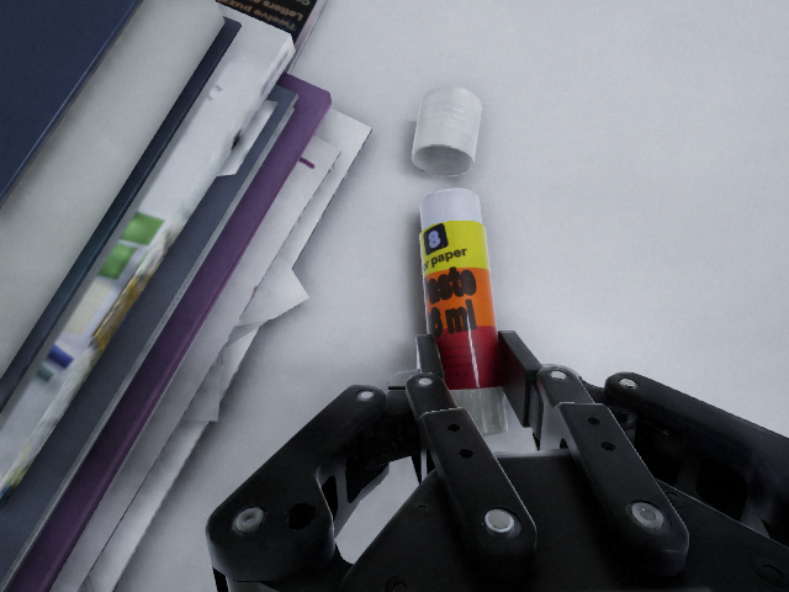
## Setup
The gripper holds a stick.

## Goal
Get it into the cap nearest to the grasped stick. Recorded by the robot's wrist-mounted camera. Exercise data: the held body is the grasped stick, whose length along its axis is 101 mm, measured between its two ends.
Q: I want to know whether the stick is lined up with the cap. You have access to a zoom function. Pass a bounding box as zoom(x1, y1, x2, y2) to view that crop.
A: zoom(300, 90, 620, 410)
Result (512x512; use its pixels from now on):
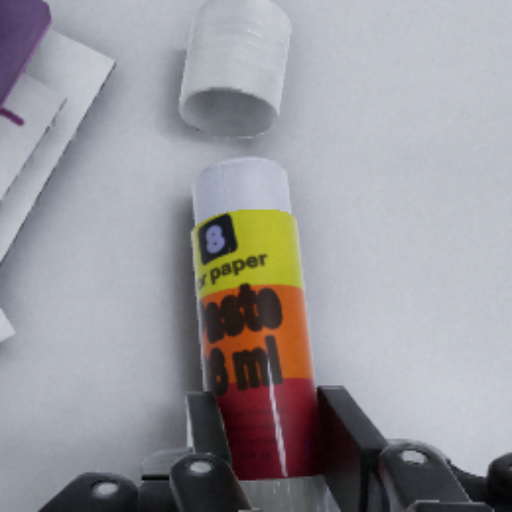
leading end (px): (238, 175)
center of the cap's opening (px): (227, 114)
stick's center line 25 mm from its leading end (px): (246, 259)
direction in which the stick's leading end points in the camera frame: [-0.06, -0.98, 0.20]
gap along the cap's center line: 18 mm
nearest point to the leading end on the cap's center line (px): (218, 172)
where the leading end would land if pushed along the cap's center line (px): (246, 117)
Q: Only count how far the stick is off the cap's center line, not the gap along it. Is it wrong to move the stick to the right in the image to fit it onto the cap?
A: Yes
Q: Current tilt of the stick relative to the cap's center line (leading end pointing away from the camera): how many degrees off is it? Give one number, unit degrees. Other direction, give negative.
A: 1.3
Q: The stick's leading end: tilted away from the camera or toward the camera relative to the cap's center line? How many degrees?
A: 1.3° away
